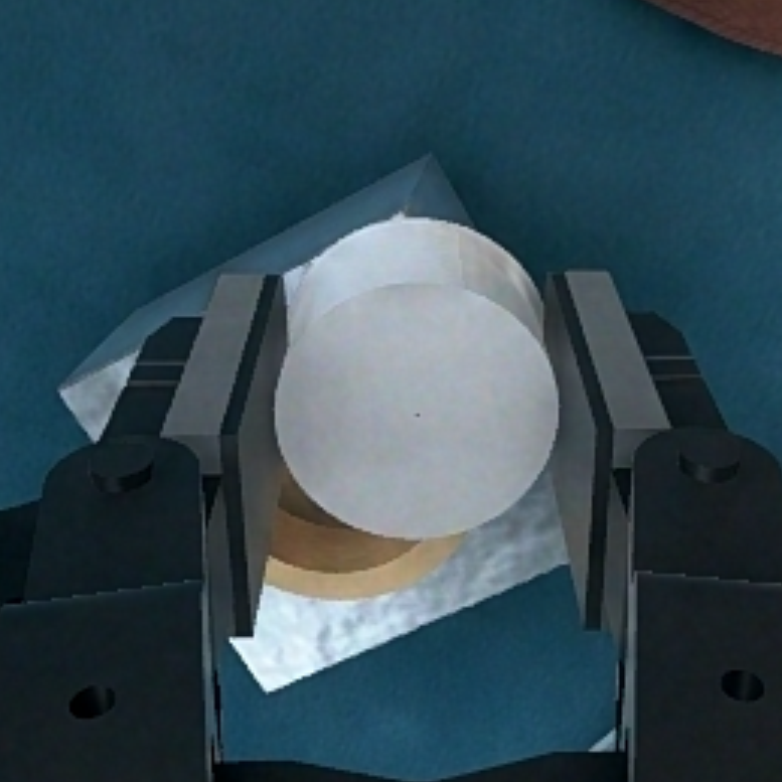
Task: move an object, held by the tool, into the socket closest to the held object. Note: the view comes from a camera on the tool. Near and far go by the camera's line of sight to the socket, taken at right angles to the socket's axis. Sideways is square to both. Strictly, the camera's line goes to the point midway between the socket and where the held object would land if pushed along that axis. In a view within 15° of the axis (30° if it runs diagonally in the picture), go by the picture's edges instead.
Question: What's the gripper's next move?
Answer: Swing the object's tail end 7° to the left, pivoting on its leading end. Shift the object 6.0 mm to the left and 20.2 mm further from the camera. Then push it straight in.
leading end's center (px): (417,348)
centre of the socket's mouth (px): (324,458)
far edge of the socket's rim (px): (284,564)
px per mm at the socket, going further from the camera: 6.9
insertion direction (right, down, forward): [0.08, -0.30, 0.95]
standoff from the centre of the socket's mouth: 2.9 mm
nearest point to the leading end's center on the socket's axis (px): (319,469)
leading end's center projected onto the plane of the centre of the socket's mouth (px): (420,339)
